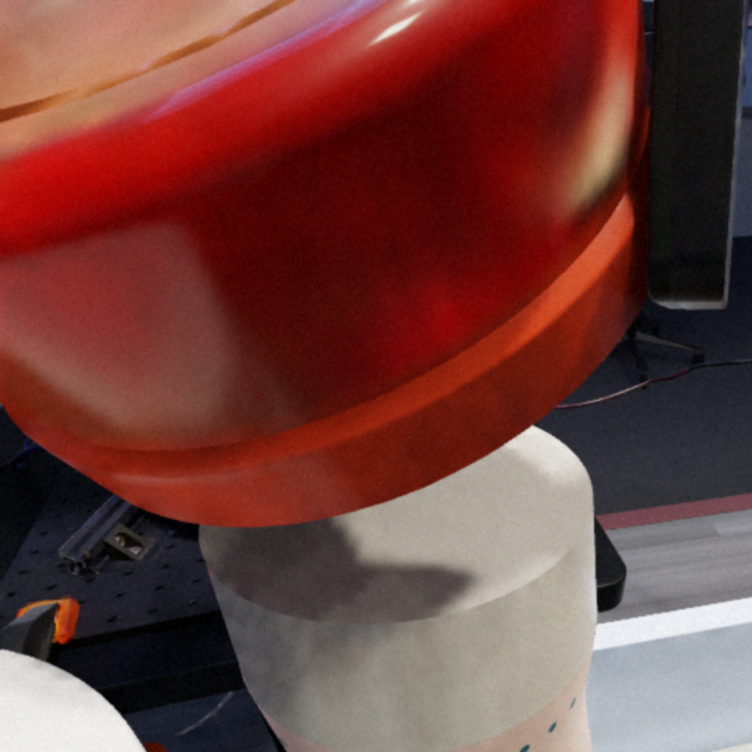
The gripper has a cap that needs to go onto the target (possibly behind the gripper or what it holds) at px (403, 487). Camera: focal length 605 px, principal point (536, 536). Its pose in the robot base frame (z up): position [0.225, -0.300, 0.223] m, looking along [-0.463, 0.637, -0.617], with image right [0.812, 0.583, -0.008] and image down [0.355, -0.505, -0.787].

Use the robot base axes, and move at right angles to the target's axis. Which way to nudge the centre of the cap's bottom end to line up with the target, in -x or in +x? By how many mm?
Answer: 2.4 mm -x
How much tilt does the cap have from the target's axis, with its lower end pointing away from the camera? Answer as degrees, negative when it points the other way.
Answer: 20
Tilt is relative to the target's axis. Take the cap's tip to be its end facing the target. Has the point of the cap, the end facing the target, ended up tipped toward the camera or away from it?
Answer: Away from it
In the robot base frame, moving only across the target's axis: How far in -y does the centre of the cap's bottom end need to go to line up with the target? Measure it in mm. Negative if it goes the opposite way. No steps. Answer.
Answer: -4.1
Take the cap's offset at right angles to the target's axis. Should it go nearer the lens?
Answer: No
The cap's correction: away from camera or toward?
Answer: Away from the camera.
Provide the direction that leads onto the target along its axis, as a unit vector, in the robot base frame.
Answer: [0.00, 0.00, -1.00]
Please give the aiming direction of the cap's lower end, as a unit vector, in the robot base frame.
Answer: [-0.06, 0.43, -0.90]
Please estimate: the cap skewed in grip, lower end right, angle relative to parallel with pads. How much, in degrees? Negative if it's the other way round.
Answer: -1
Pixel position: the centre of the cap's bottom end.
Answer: (349, 257)
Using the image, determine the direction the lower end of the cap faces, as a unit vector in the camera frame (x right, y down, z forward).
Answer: [0.21, 0.47, 0.86]
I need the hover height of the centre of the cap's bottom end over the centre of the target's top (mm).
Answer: 36.5
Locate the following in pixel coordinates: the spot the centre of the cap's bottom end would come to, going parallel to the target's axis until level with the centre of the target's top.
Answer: (395, 503)
